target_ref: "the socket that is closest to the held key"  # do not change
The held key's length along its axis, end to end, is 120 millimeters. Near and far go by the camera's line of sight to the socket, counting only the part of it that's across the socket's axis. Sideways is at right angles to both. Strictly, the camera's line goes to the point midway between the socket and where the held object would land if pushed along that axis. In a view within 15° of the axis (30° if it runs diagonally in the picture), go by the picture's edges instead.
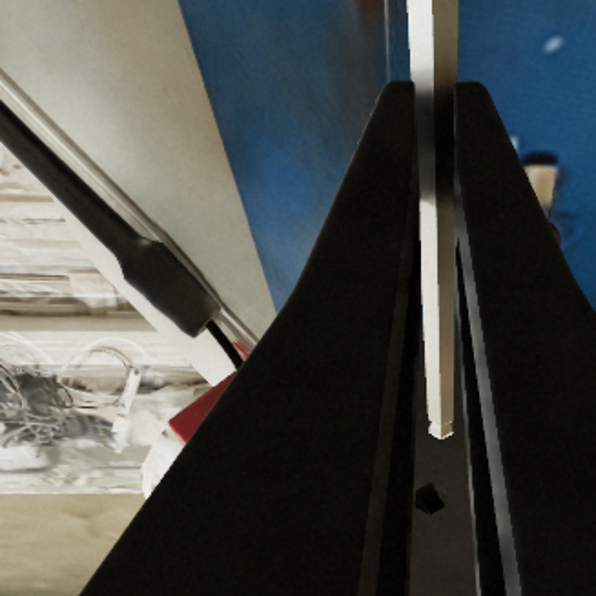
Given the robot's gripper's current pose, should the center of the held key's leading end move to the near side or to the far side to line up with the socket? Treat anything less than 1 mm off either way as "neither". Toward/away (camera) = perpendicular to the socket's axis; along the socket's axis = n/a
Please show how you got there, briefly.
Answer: Leading end at (441, 430), socket at (430, 498)
Gap along the axis ≈ 13.1 mm
Pushed straight in, it lands at (453, 455)
Its miss has a component of 26.1 px to the far side
Scale that way ≈ 4.3 px/mm
Offset = 26.1 / 4.3 = 6.1 mm
So: Near side

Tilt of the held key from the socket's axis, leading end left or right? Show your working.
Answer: Leading end at (441, 430)
50 mm back along its center line: (437, 276)
If it were straight, that would be at (374, 286)
The difference has a component of 60.0 px right
At about 6.79 px/mm, that's 60.0 / 6.79 = 8.8 mm
Its back end leans asin(8.8 / 50) = 10° that way, so its leading end points left
So: Left

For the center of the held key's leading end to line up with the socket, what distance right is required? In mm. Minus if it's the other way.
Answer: -8.6
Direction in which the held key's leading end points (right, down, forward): [0.00, 0.60, 0.80]
